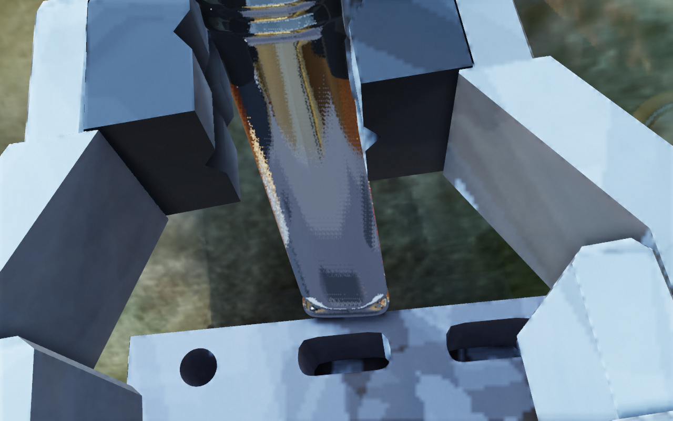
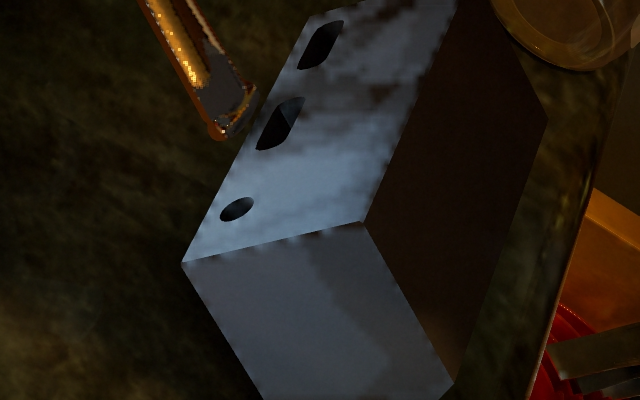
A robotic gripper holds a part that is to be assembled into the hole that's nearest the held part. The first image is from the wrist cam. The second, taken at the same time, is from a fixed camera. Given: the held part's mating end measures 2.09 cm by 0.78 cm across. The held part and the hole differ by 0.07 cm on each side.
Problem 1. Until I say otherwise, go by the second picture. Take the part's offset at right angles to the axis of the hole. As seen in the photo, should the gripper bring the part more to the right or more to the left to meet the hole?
It should bring it more to the right.
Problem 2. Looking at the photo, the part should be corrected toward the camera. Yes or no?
Yes
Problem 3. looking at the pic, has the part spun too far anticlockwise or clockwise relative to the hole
clockwise
